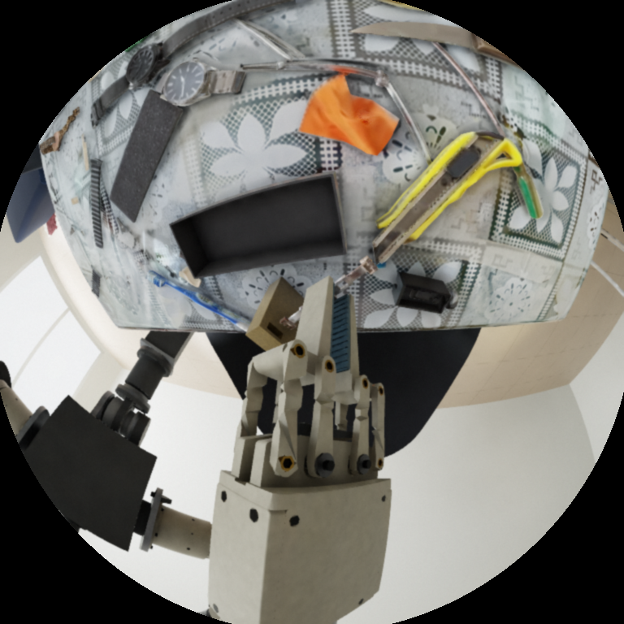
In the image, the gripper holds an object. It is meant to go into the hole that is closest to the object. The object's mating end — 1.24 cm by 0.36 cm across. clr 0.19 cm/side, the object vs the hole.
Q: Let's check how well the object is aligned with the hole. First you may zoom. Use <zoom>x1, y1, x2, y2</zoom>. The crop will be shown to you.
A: <zoom>240, 280, 340, 380</zoom>
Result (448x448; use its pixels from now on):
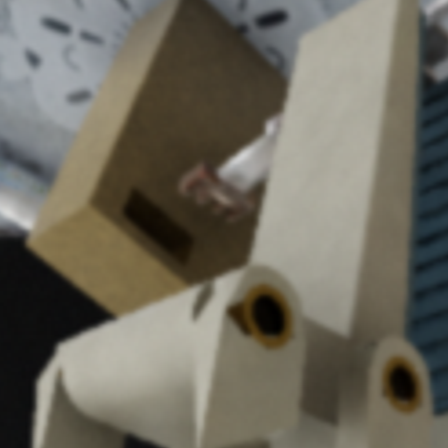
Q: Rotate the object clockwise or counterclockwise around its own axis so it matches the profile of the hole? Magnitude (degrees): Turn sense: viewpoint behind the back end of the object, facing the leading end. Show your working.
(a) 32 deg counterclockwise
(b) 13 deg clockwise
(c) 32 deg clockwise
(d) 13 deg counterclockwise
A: Across its leading end, its midline runs from (179, 185) to (232, 216)
Matched to the hole, that would run from (180, 180) to (231, 221)
So it's rolled about 13° counterclockwise
Final answer: b
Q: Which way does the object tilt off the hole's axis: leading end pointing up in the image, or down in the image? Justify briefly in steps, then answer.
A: Leading end at (206, 201)
50 mm back along its center line: (427, 41)
If it were straight, that would be at (438, 69)
The difference has a component of 30.1 px up in the image
At about 6.64 px/mm, that's 30.1 / 6.64 = 4.5 mm
Its back end leans asin(4.5 / 50) = 5° that way, so its leading end points down in the image
Final answer: Down
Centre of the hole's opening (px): (159, 226)
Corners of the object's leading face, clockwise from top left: (179, 178), (232, 208), (232, 223), (179, 193)
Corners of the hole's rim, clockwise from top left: (133, 185), (195, 238), (186, 267), (121, 213)
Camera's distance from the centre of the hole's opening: 18.1 cm
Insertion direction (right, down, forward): [-0.75, 0.42, 0.50]
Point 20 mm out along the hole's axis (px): (237, 182)
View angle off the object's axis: 55 deg
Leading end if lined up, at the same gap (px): (202, 202)
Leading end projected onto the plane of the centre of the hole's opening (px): (163, 226)
